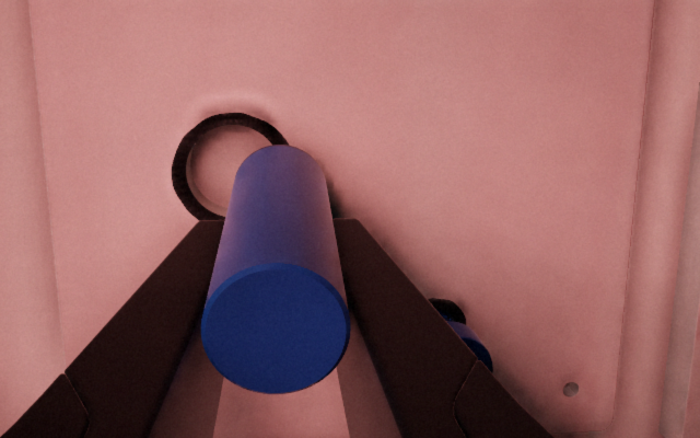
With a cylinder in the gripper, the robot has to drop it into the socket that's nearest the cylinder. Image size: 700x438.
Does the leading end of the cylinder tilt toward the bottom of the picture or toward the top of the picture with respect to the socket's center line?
Up
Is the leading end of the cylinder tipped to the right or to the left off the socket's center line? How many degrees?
Right, 1°
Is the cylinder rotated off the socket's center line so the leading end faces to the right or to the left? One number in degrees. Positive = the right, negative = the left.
+1
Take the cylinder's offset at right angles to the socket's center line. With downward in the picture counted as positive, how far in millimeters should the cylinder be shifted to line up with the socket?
-1.6 mm
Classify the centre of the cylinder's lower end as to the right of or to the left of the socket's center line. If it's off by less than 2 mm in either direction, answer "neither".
Right
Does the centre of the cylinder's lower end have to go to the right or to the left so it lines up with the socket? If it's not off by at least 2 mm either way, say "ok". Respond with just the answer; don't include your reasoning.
Left
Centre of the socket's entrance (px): (234, 172)
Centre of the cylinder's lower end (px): (280, 188)
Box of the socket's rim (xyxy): [185, 125, 281, 218]
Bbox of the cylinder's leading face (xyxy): [233, 143, 326, 231]
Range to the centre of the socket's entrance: 12.8 cm
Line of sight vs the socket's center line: 10°
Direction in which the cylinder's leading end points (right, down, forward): [-0.08, -0.35, 0.93]
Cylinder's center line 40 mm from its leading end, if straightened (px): (285, 254)
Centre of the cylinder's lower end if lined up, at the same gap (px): (231, 180)
